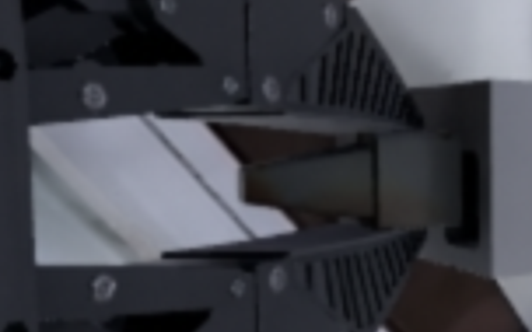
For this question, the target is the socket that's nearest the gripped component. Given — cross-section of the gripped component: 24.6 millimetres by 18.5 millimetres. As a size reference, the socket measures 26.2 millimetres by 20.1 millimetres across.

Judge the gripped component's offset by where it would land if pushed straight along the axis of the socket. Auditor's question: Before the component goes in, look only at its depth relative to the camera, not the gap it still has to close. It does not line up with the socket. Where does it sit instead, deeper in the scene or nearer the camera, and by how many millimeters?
Deeper in the scene, 3.6 mm

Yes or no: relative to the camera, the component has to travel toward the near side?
Yes

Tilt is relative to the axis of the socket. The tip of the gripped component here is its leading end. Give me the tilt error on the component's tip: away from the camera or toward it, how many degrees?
Toward the camera, 4.0°

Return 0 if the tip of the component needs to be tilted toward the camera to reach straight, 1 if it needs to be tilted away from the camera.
1

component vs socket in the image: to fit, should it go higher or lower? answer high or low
low
